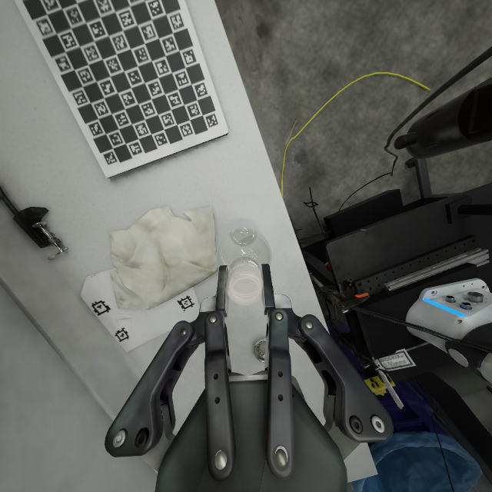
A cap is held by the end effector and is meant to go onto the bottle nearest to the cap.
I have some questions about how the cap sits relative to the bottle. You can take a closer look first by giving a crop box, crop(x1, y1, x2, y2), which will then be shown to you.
crop(190, 230, 290, 330)
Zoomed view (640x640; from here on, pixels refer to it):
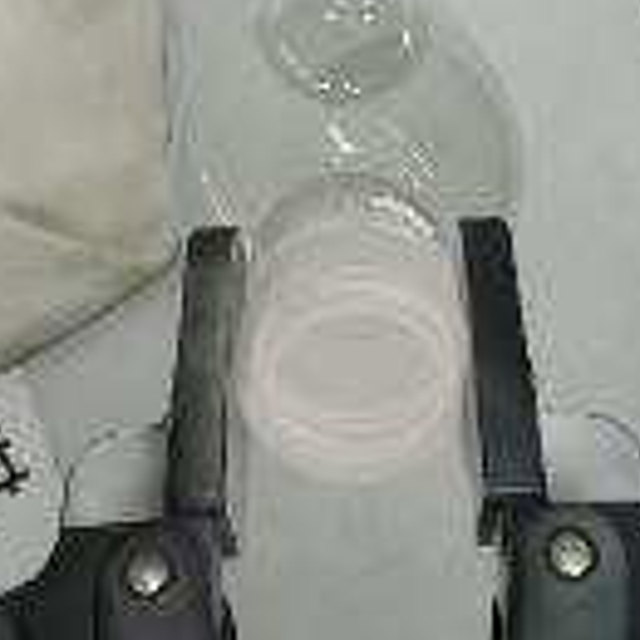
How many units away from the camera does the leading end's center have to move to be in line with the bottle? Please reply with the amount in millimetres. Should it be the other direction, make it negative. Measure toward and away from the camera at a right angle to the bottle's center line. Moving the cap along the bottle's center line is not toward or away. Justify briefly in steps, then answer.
Leading end at [352, 309], bottle at [349, 273]
Gap along the axis ≈ 12.5 mm
Pushed straight on, it lands at [351, 274]
Its miss has a component of 1.3 px away from the camera
Scale that way ≈ 6.15 px/mm
Offset = 1.3 / 6.15 = 0.2 mm
=> -0.2
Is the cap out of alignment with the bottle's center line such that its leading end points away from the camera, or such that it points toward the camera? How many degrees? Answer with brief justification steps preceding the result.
If it were straight, the cap would be seen about 24° from end-on
It's seen about 30° from end-on
Its rear end leans 30 - 24 = 6° away from the camera, so its leading end points toward the camera
=> toward, 6°
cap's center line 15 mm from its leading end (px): [354, 369]
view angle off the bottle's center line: 22°
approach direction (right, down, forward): [-0.02, -0.22, 0.97]
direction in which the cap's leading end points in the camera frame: [-0.02, -0.33, 0.94]
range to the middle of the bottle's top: 16.0 cm
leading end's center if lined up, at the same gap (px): [349, 307]
